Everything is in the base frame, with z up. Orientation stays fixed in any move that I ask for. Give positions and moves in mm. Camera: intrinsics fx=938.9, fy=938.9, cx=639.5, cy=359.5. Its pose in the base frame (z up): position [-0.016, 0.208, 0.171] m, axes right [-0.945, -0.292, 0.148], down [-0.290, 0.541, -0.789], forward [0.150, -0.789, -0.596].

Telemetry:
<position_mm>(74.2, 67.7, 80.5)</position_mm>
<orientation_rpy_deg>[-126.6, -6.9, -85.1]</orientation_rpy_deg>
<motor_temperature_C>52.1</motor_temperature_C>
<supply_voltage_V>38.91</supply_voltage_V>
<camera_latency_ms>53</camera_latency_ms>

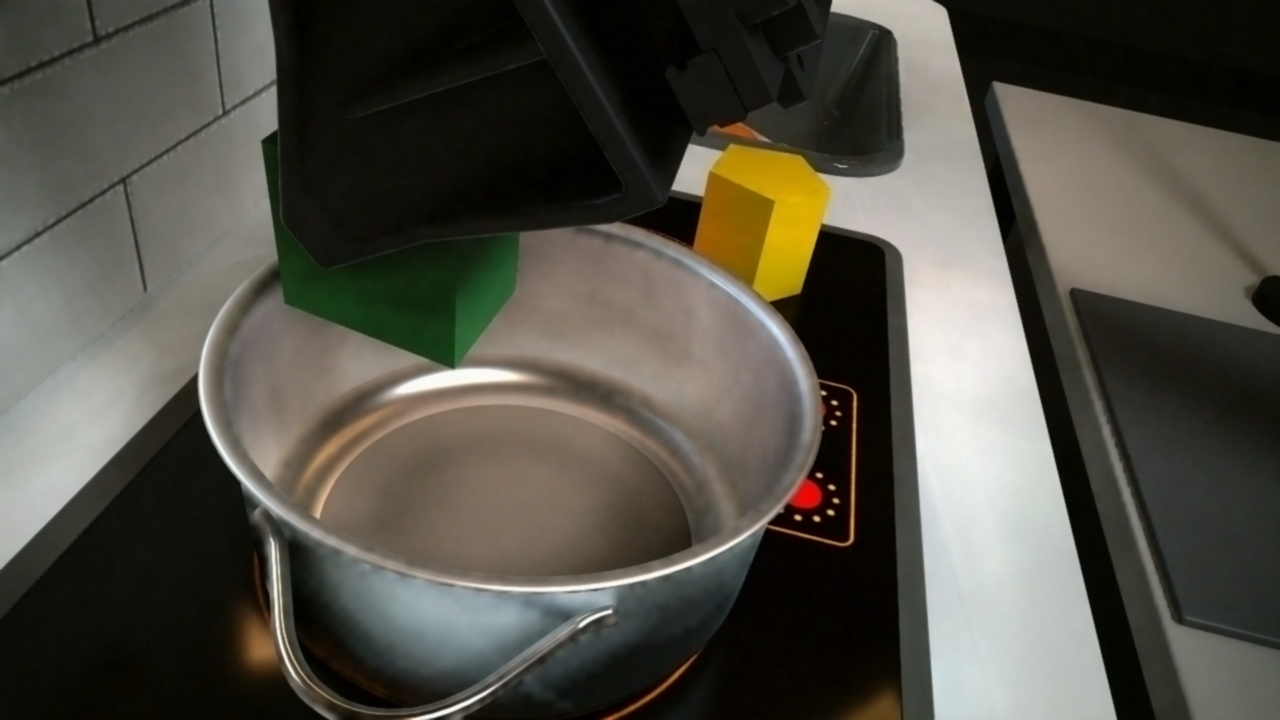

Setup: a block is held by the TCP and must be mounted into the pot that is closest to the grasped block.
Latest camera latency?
53 ms

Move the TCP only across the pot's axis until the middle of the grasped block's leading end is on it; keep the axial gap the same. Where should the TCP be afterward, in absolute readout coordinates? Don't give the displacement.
(46.4, 67.5, 80.5)
